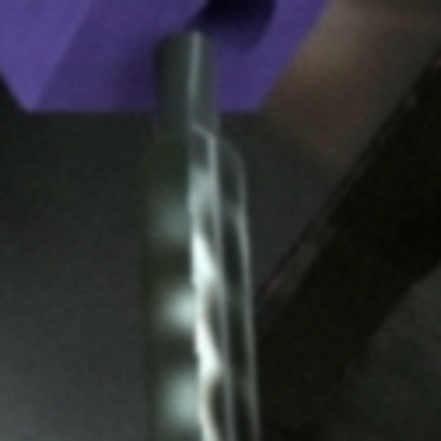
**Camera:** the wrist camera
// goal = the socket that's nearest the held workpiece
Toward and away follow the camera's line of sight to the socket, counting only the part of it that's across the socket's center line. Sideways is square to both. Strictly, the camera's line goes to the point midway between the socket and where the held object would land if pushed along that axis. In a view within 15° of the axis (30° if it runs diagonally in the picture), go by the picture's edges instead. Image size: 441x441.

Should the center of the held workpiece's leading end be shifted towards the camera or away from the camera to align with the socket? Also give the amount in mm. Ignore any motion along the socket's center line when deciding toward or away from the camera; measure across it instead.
away, 6.5 mm
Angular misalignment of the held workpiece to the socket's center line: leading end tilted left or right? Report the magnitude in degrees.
right, 26 deg
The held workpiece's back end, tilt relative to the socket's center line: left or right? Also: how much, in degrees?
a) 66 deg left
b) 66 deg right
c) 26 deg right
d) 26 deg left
d
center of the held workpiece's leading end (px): [183, 51]
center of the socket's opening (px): [224, 31]
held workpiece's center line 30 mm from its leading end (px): [196, 326]
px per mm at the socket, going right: 10.6
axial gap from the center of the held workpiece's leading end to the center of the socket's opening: 3.0 mm
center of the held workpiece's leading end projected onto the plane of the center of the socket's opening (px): [167, 29]
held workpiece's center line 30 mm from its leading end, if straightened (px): [343, 279]
